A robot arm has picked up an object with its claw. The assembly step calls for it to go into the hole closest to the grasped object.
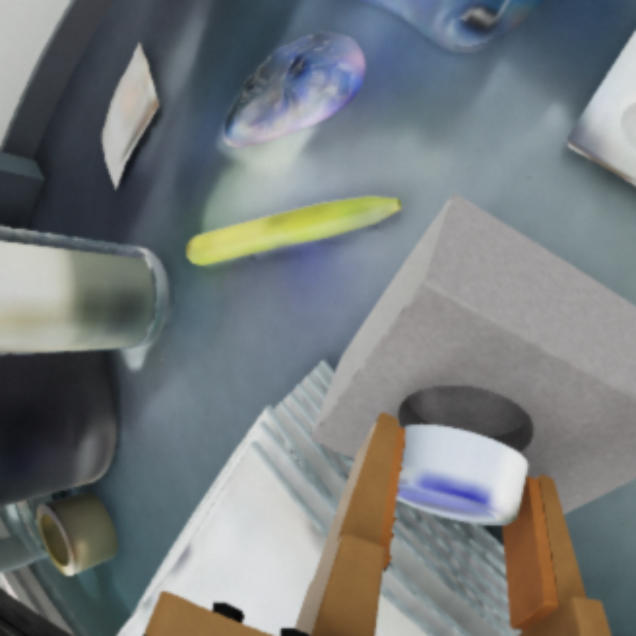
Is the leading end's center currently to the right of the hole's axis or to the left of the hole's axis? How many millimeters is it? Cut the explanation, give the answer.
Right, 0.2 mm
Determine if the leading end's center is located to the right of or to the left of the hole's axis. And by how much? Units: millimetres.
Right, 0.2 mm
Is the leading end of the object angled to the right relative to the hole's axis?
Yes
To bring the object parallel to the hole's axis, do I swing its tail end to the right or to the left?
Right
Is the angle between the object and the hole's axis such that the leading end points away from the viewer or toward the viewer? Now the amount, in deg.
Toward, 13°
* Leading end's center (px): x=461, y=453
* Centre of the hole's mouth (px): x=465, y=427
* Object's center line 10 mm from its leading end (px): x=451, y=493
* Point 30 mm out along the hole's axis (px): x=446, y=544
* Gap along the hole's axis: 6.9 mm
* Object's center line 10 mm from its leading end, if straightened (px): x=455, y=490
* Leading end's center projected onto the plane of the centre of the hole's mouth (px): x=465, y=428
